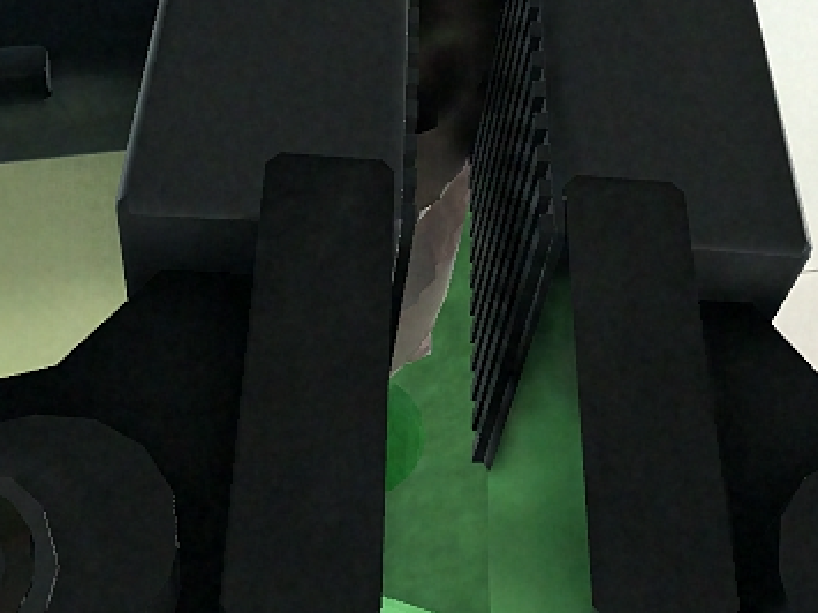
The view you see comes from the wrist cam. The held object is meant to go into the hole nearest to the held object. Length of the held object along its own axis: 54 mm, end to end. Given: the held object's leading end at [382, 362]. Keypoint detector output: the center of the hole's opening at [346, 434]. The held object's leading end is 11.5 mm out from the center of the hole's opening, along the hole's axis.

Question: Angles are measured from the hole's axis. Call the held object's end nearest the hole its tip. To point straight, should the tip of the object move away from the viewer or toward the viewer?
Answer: toward

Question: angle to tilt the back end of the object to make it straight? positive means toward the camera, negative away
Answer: -5.2°

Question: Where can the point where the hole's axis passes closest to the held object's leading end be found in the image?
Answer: [349, 331]

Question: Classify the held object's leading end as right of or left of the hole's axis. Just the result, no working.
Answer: Right

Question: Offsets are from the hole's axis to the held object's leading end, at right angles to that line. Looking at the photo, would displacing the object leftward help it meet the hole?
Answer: Yes

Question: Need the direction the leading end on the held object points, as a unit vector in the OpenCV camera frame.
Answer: [-0.17, 0.63, 0.76]

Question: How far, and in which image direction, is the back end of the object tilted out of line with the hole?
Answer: 3.7° to the right

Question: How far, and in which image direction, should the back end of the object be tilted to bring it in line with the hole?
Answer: 3.7° to the left

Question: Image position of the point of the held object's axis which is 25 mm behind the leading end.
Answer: [434, 90]

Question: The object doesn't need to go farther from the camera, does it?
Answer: Yes, it does.

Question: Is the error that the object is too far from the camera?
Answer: No
